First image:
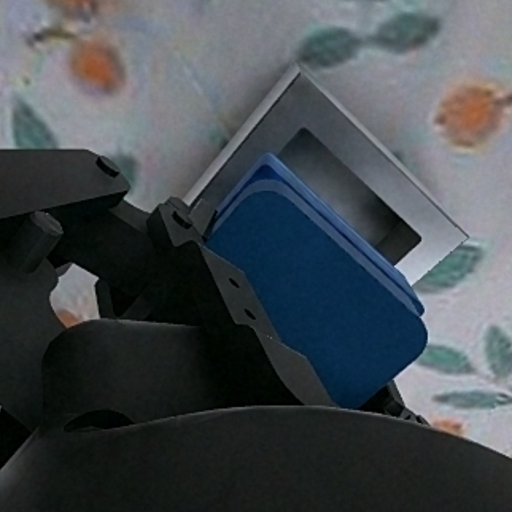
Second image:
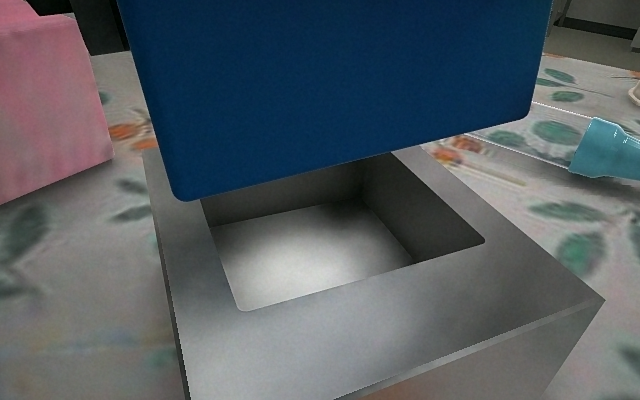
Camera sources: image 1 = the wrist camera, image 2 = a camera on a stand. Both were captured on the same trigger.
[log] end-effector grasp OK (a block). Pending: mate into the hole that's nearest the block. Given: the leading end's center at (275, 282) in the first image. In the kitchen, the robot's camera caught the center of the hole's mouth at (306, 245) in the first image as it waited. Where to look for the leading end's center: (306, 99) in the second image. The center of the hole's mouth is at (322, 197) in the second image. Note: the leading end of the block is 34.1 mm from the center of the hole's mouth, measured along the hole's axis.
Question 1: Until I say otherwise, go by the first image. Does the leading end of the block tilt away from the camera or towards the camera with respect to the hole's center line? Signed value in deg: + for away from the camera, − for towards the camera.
6
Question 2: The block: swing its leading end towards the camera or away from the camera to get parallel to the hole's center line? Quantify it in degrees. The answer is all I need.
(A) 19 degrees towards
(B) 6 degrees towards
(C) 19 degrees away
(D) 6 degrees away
B
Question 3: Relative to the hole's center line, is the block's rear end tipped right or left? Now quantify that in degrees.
0 degrees
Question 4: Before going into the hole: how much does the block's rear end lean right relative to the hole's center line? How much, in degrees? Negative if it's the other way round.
0
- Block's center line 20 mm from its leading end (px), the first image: (274, 304)
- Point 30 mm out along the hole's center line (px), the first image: (310, 277)
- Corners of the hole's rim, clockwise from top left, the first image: (302, 124), (424, 239), (309, 341), (193, 251)
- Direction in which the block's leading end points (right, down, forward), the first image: [0.06, -0.41, 0.91]
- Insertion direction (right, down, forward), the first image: [0.05, -0.51, 0.86]
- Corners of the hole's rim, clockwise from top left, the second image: (186, 159), (369, 131), (489, 242), (237, 315)
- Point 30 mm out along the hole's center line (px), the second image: (329, 98)
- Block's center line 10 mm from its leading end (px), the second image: (303, 52)
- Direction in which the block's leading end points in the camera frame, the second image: [0.05, 0.83, 0.55]
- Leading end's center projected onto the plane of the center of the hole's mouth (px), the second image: (302, 220)
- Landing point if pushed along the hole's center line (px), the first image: (275, 244)
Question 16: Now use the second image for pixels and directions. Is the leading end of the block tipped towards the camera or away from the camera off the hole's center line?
Towards
